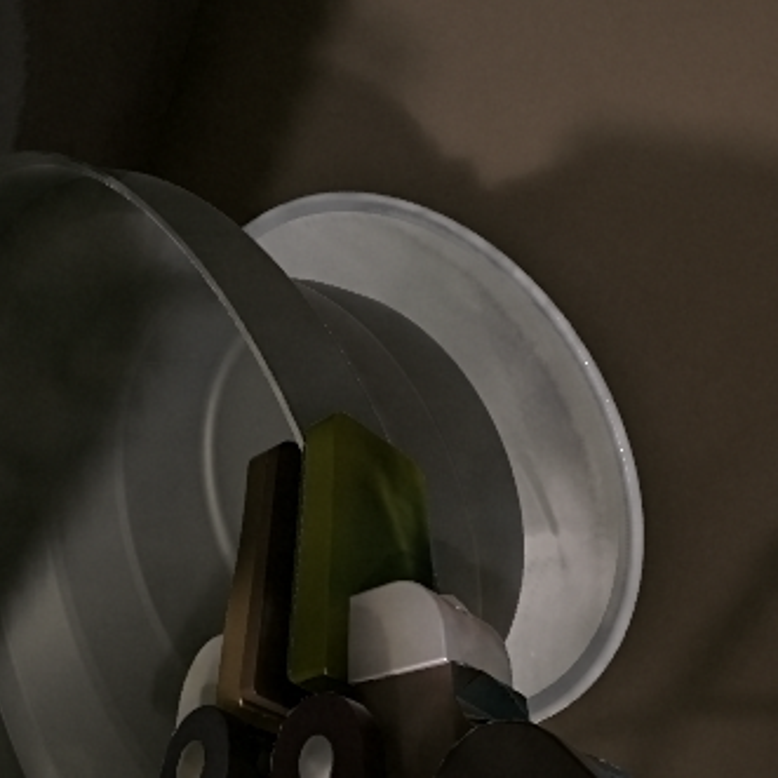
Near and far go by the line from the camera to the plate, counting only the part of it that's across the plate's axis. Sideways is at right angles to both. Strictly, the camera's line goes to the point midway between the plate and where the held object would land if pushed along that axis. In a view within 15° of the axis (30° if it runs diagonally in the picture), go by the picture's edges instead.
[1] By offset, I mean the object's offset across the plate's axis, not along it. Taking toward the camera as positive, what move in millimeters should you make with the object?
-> -3 mm
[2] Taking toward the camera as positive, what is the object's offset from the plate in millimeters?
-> 3 mm
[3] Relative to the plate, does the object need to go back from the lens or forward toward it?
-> Back from the lens, 3 mm.
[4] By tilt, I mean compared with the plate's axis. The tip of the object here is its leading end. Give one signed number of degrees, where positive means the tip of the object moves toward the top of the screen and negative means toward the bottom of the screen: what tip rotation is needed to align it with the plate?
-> 5.0
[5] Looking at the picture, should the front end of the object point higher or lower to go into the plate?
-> higher
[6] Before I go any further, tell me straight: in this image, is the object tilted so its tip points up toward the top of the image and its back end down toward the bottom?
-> No
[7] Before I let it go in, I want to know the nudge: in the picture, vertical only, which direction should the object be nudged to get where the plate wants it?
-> Up
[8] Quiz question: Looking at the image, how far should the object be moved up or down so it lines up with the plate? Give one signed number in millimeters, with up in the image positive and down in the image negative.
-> +5 mm
